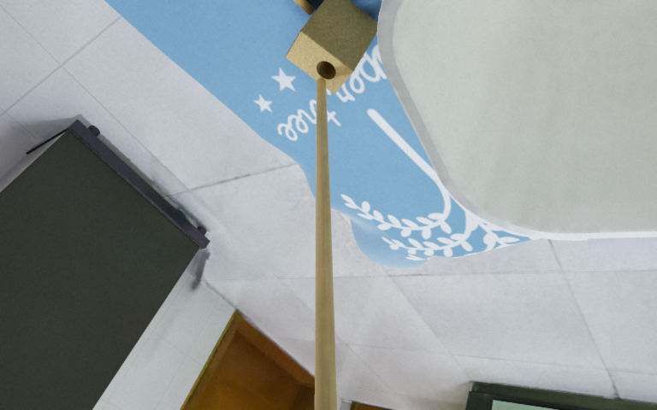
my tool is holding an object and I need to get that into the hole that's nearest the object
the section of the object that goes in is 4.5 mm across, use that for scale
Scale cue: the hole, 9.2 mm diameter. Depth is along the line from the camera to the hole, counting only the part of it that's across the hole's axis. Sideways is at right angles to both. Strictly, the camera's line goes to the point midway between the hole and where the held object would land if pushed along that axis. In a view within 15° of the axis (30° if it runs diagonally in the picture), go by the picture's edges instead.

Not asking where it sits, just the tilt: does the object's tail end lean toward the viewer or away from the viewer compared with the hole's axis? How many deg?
Toward, 12.2°
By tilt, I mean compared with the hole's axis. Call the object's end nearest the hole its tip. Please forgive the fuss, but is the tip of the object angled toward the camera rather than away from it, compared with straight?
No
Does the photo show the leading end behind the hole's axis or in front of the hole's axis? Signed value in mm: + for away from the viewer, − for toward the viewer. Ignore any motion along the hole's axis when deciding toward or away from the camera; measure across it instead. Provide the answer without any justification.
3
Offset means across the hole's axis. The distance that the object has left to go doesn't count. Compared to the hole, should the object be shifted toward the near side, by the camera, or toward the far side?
Toward the near side, 3 mm.
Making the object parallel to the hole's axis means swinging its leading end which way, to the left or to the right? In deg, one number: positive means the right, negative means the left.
19.5
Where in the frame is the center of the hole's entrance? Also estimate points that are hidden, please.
(326, 70)
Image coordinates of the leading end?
(321, 81)
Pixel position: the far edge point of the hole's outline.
(321, 77)
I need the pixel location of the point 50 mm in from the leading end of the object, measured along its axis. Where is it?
(322, 163)
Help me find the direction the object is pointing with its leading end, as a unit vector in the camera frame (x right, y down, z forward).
[-0.02, -0.78, 0.63]
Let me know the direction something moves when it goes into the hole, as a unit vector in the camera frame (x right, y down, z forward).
[0.37, -0.73, 0.57]
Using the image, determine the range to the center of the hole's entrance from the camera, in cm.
20.6 cm
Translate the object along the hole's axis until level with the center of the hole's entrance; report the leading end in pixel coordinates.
(325, 75)
